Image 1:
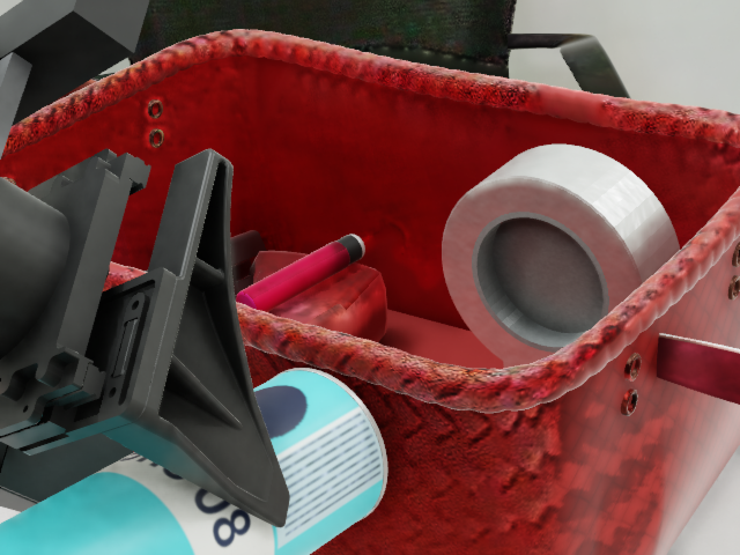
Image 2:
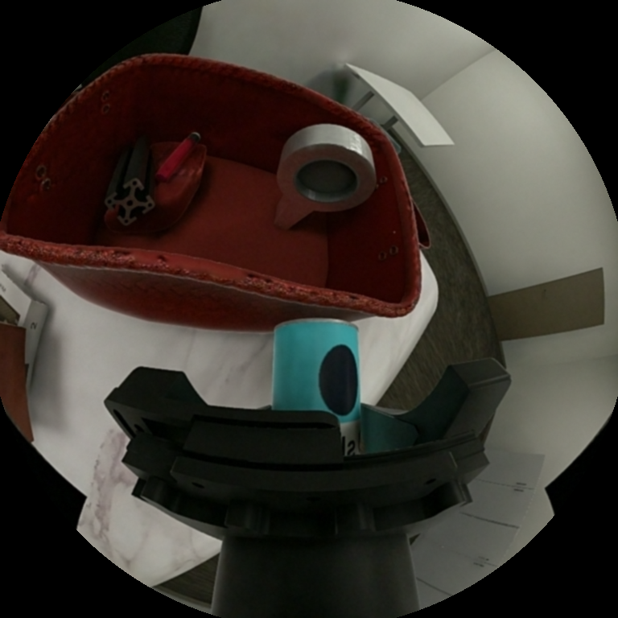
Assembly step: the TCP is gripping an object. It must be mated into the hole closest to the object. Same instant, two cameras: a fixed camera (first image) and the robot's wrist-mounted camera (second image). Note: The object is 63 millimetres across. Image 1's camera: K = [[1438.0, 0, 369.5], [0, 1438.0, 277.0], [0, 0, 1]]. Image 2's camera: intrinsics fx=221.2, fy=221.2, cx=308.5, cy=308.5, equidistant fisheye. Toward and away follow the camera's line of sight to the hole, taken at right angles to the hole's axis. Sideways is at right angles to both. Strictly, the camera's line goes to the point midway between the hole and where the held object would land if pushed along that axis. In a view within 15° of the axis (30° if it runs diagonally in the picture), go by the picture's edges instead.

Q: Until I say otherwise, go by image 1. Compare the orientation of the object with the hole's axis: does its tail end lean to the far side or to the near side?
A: Near side
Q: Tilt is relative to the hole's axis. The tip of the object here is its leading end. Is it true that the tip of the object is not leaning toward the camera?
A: Yes
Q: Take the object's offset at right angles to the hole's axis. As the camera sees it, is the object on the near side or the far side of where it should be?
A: the far side
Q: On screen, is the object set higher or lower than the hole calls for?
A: higher
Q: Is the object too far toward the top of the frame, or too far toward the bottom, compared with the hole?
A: Too far toward the top
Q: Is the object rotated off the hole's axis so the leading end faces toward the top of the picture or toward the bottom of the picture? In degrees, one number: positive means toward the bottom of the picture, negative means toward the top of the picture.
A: +7
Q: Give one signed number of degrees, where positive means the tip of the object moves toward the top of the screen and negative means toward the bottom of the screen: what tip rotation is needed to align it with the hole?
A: 7
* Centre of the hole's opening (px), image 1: (538, 283)
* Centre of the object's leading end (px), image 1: (320, 445)
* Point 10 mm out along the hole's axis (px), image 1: (527, 293)
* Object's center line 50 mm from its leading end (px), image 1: (232, 499)
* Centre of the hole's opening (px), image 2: (326, 182)
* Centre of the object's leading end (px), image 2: (316, 331)
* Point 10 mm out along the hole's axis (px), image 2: (326, 189)
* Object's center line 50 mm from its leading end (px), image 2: (316, 398)
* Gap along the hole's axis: 155 mm
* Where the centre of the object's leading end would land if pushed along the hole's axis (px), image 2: (323, 178)
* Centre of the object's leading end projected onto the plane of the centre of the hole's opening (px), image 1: (525, 271)
